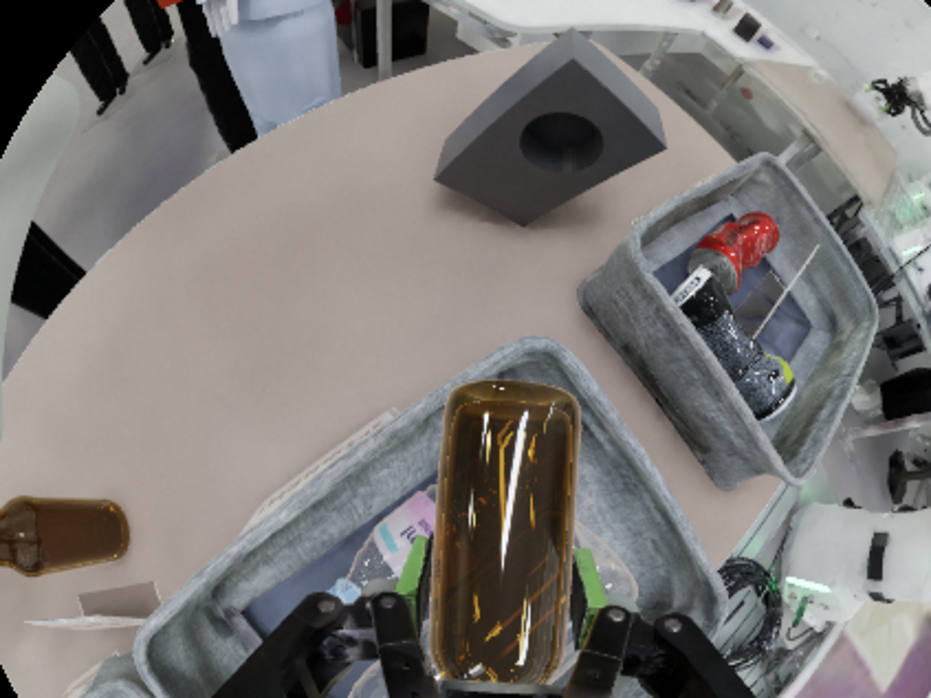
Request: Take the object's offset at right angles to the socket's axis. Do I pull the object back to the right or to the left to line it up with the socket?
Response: right

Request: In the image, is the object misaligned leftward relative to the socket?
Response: Yes

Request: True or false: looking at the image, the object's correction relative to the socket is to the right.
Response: True

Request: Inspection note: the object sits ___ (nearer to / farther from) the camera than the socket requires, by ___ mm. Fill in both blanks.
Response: Nearer to, 26.0 mm

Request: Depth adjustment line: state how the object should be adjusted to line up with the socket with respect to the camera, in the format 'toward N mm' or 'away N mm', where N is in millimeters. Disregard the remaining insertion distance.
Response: away 26.0 mm
